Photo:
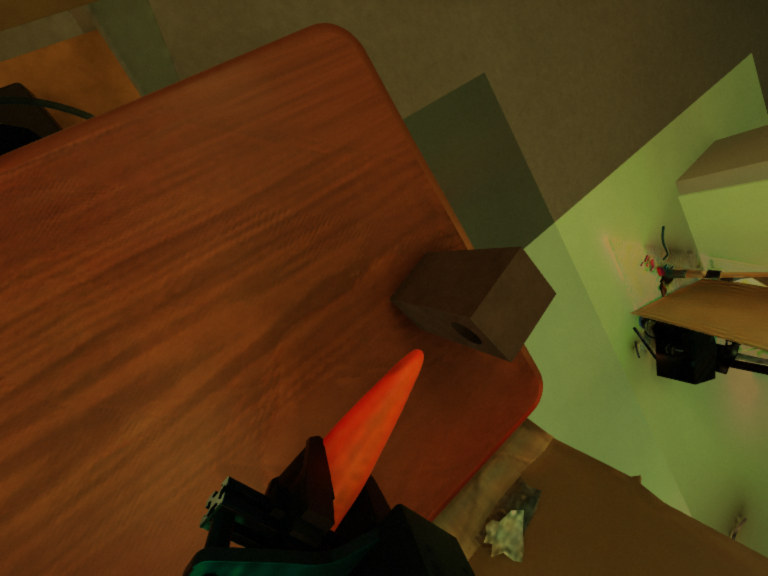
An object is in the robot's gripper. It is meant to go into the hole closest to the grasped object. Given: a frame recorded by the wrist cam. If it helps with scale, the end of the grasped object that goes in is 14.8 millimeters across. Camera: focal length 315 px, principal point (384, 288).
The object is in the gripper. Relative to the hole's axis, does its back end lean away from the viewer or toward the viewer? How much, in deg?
1 degree toward
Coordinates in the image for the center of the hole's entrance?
(465, 333)
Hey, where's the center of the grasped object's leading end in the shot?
(421, 350)
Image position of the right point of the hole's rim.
(481, 344)
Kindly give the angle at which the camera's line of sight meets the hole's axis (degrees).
75
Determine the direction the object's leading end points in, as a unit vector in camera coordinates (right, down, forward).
[0.61, -0.76, 0.24]
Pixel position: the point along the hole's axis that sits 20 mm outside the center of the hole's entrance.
(443, 364)
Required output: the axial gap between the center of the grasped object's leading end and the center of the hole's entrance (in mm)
21.2
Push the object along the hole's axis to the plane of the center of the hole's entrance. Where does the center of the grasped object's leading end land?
(445, 317)
